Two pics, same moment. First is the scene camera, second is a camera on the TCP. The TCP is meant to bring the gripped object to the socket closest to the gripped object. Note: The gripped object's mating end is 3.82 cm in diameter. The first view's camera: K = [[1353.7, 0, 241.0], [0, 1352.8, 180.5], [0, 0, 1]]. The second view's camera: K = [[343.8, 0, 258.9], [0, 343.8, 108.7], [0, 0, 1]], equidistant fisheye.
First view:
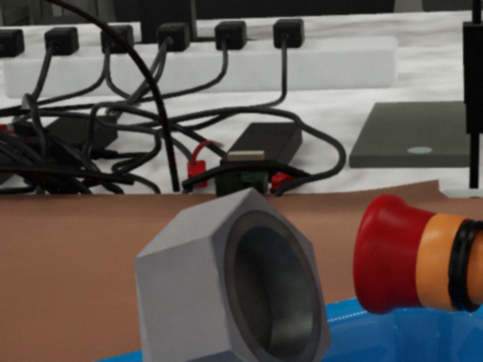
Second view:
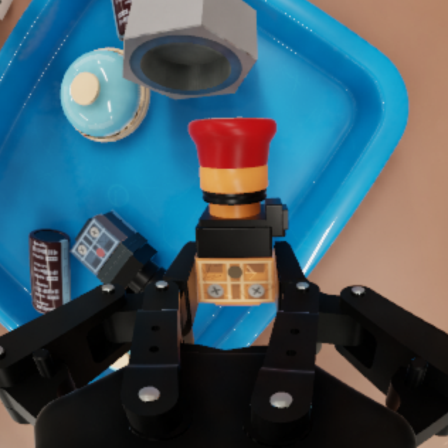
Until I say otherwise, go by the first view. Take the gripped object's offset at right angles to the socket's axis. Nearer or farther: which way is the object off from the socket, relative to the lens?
Farther
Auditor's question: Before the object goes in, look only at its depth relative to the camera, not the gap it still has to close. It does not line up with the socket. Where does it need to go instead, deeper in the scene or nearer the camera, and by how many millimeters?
Nearer the camera, 21.8 mm
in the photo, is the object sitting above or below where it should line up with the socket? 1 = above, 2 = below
1
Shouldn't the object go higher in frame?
No
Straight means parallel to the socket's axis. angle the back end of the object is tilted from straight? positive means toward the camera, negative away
-5°
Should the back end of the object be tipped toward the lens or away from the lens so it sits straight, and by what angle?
Toward the lens, 5°
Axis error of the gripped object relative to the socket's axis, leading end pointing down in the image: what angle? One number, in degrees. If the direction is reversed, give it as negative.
-22
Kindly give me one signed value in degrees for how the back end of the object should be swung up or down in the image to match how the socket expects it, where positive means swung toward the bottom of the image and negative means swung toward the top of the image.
-22°
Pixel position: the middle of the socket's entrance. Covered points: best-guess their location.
(274, 292)
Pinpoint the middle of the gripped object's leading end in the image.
(371, 252)
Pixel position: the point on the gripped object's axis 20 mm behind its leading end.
(431, 260)
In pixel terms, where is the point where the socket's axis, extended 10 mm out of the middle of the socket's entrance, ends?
(301, 285)
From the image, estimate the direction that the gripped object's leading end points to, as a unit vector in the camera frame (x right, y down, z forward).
[-0.89, -0.10, 0.45]
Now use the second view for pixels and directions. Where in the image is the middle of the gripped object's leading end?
(232, 117)
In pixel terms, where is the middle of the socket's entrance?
(185, 69)
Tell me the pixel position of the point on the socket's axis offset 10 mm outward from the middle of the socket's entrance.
(183, 87)
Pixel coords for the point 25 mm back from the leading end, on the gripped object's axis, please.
(233, 175)
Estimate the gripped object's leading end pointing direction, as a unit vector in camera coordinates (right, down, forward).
[-0.02, -1.00, 0.05]
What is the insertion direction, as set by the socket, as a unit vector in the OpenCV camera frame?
[-0.03, -0.91, 0.42]
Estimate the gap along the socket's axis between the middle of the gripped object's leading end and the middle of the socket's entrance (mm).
25.0
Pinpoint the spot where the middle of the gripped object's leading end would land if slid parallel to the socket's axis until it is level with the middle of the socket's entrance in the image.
(232, 68)
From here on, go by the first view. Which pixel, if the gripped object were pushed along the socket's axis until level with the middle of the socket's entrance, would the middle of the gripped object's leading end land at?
(305, 271)
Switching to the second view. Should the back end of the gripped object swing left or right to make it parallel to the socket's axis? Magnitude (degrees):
3 degrees left
